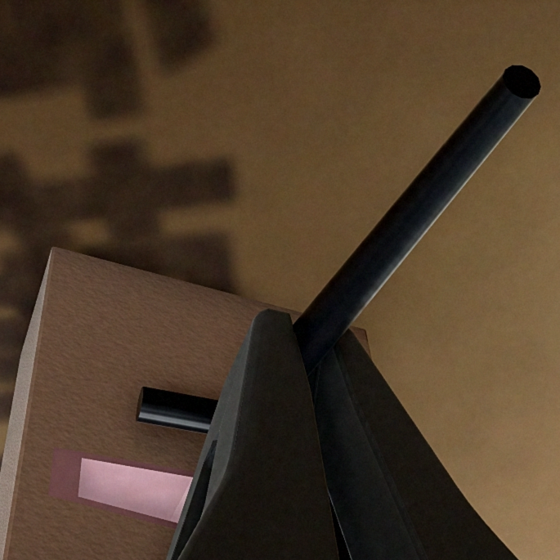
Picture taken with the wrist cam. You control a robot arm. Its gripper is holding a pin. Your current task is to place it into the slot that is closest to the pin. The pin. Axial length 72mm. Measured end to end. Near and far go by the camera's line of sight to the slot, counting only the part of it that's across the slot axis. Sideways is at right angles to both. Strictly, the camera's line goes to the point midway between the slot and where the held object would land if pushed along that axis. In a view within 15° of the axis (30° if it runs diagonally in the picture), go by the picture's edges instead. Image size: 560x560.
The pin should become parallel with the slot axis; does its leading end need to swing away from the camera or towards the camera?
towards
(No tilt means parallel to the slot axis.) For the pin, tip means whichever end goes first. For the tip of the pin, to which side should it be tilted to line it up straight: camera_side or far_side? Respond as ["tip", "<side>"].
["tip", "camera_side"]
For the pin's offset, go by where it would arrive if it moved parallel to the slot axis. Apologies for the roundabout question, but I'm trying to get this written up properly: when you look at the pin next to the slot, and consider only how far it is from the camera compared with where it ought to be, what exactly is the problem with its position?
It's too far from the camera
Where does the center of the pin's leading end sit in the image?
(236,428)
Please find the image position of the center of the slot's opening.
(192,501)
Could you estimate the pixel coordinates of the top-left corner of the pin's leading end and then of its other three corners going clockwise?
(138,395), (335,431), (333,460), (134,425)
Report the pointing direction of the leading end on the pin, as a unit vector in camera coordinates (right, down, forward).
[-0.19, 0.33, 0.92]
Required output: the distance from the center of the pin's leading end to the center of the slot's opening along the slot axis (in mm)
4
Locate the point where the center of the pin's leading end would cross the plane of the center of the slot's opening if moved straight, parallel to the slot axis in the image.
(226,448)
